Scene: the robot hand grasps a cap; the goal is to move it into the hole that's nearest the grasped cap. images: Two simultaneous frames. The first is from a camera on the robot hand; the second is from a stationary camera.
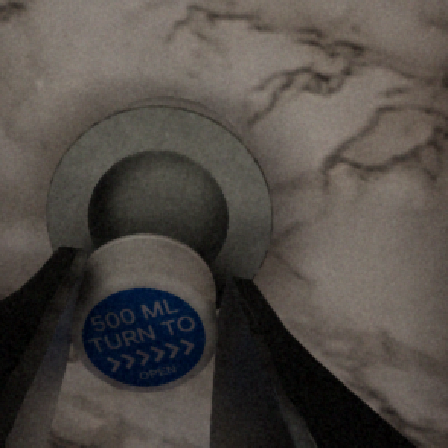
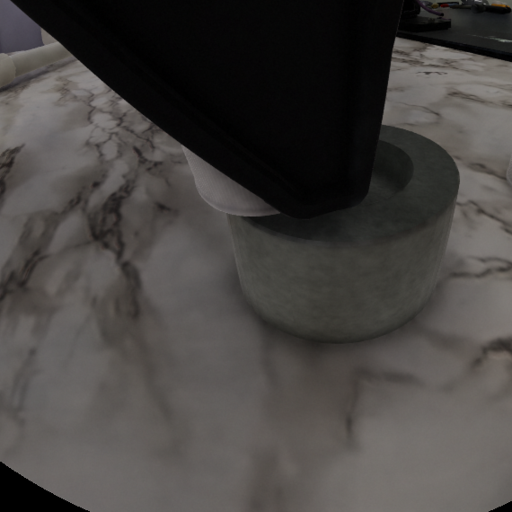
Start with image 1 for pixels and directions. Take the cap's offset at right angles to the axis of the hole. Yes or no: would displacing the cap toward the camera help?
Yes
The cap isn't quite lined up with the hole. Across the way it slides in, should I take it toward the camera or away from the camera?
toward
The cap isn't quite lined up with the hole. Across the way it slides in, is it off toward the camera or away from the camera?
away
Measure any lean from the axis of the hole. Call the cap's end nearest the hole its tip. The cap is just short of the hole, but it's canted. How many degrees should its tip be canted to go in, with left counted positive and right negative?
-6°
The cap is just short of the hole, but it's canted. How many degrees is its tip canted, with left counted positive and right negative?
+6°
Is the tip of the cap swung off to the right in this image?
No.
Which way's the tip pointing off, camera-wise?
Toward the camera.
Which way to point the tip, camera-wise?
Away from the camera.
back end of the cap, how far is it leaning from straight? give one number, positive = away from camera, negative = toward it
+11°
